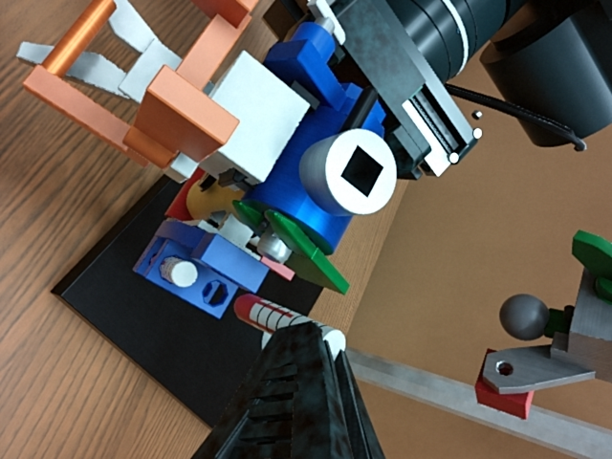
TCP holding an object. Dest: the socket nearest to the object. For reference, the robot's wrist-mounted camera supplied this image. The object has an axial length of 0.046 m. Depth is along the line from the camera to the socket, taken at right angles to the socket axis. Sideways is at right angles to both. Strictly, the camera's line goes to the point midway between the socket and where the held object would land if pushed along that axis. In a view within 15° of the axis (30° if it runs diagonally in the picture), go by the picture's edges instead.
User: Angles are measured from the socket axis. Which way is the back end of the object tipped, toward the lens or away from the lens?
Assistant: Away from the lens

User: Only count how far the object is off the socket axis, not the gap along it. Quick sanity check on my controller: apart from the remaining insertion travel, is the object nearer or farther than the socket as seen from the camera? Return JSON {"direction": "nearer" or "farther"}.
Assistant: {"direction": "nearer"}
